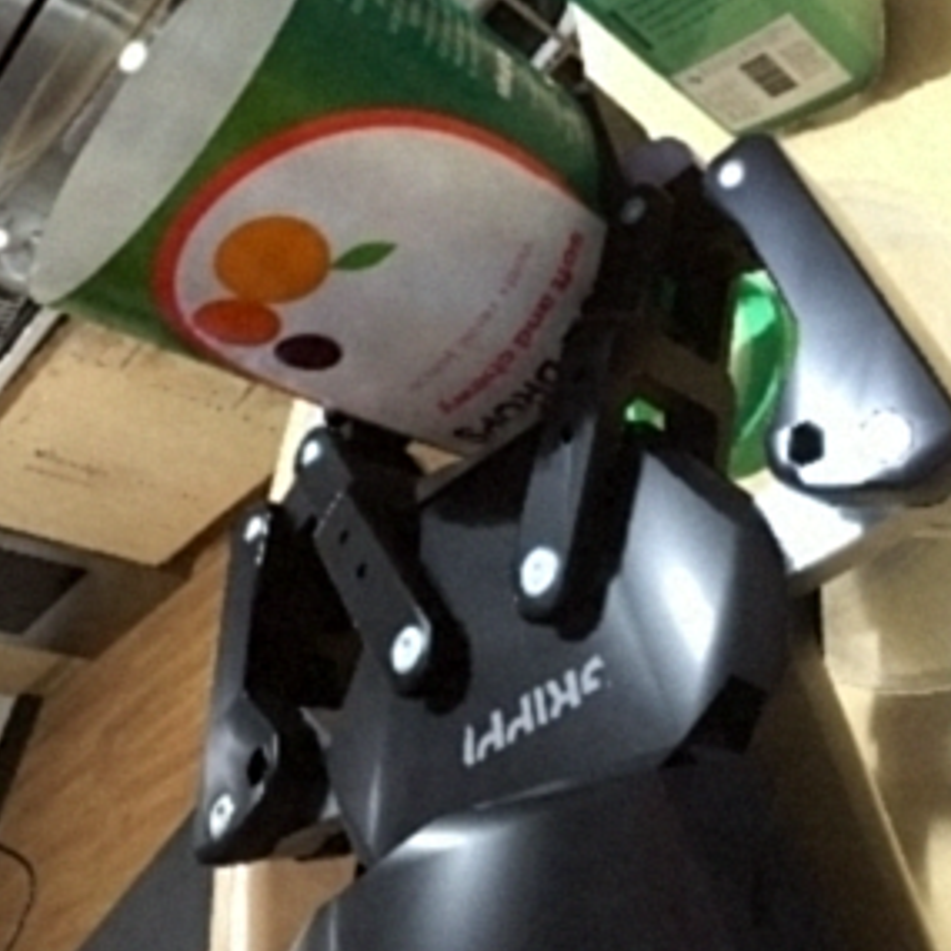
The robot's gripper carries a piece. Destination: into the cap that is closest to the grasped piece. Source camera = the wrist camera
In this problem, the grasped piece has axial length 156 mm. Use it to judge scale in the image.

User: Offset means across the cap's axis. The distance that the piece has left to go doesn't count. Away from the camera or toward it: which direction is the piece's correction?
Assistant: Away from the camera.
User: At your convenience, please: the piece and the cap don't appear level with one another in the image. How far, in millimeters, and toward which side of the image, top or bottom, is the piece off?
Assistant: Toward the bottom, 6 mm
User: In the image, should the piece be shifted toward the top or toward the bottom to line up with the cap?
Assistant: Toward the top
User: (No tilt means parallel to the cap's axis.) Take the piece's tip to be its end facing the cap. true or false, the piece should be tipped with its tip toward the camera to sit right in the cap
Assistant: true
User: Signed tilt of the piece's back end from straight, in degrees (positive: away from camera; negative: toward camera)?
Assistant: -8°
